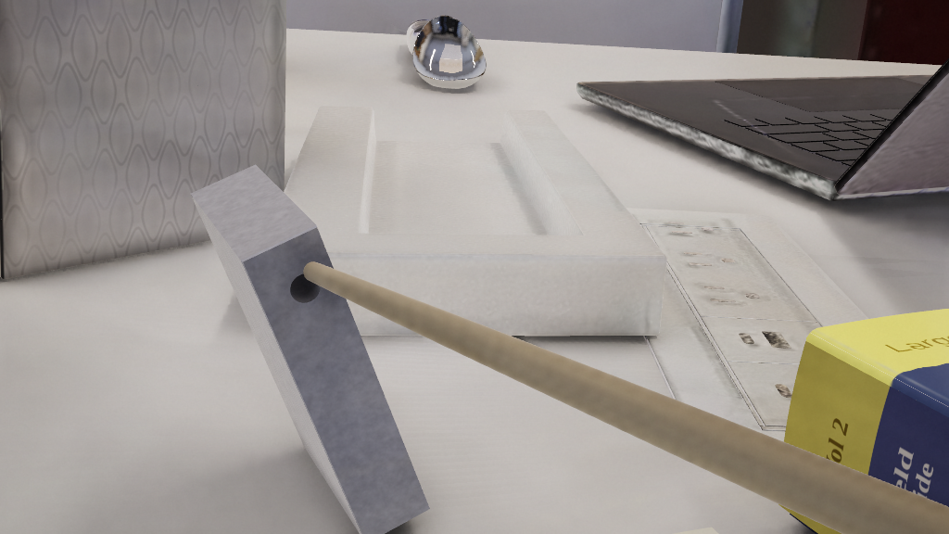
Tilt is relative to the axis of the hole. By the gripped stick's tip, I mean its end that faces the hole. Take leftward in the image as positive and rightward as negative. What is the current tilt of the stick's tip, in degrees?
3°
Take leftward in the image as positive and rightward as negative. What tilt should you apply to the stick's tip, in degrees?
-3°
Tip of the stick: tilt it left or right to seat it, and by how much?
Right by 3°
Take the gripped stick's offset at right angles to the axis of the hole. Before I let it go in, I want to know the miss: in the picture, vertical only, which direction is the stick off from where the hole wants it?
Up
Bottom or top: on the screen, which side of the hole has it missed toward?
top
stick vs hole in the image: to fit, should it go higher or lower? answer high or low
low
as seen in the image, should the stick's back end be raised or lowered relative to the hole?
it should be lowered.
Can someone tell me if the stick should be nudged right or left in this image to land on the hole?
It should be nudged left.
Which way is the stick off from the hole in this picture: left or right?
right
